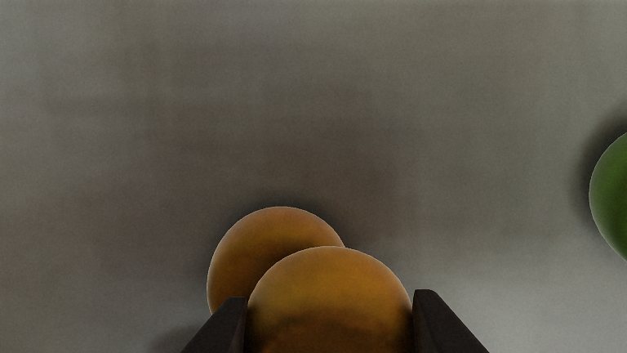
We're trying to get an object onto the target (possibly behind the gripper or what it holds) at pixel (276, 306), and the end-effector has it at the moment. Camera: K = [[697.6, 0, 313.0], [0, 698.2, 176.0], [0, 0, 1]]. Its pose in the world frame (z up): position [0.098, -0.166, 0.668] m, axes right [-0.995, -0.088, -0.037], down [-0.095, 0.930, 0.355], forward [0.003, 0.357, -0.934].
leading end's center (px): [329, 302]
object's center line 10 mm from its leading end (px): [329, 342]
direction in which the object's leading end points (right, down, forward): [0.02, -0.48, 0.88]
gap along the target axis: 7.4 mm
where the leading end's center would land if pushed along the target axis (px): [330, 281]

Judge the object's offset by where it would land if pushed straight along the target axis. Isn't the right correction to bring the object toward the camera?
No

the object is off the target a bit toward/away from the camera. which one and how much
toward, 6.3 mm

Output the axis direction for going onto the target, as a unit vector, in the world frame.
[0.00, 0.00, -1.00]

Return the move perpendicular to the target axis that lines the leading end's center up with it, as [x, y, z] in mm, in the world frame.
[9.5, 6.3, 0.0]

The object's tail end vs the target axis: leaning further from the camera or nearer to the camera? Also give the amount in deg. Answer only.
further, 8 degrees

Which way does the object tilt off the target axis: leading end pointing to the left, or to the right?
left

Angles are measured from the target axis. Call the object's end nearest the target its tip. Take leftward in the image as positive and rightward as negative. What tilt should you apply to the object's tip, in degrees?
-2°

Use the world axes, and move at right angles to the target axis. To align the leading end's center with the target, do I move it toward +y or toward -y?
+y

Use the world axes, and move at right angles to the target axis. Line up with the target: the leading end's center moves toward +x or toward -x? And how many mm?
+x, 9.5 mm

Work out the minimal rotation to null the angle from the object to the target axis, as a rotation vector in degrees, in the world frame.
[8, 2, 0]
